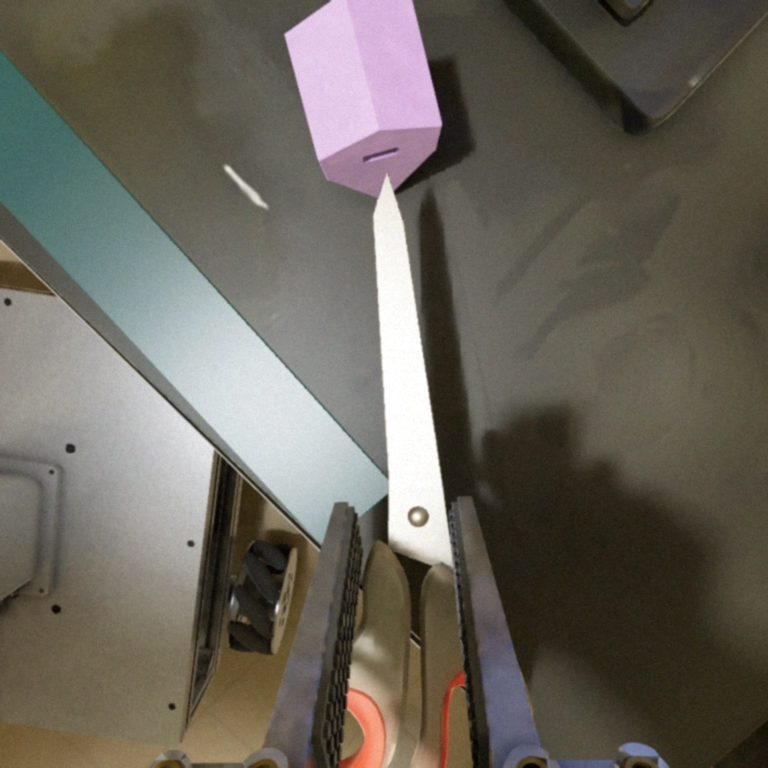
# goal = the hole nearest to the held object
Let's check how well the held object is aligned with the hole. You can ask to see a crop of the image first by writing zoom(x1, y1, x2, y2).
zoom(320, 70, 490, 240)
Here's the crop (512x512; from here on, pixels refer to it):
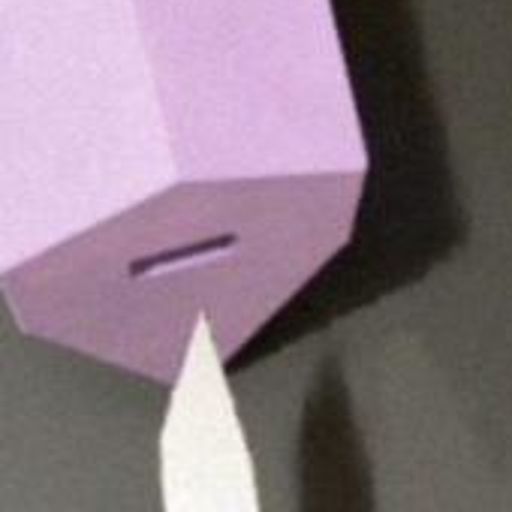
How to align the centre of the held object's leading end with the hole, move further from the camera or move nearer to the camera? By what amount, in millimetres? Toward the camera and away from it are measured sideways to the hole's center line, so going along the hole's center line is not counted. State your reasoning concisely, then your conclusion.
Leading end at (202,306), hole at (183,257)
Gap along the axis ≈ 5.9 mm
Pushed straight in, it lands at (187,248)
Its miss has a component of 7.5 px nearer to the camera
Scale that way ≈ 3.09 px/mm
Offset = 7.5 / 3.09 = 2.4 mm
=> Further, 2.4 mm
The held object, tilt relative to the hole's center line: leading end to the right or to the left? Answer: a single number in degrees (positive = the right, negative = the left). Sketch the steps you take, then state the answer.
Leading end at (202,306)
10 mm back along its center line: (204,406)
If it were straight, that would be at (226,403)
The difference has a component of 22.2 px to the left
At about 9.79 px/mm, that's 22.2 / 9.79 = 2.3 mm
Its back end leans asin(2.3 / 10) = 13° that way, so its leading end points to the right
=> 13
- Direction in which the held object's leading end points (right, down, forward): [-0.03, -0.99, -0.11]
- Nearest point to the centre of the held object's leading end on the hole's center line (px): (198,314)
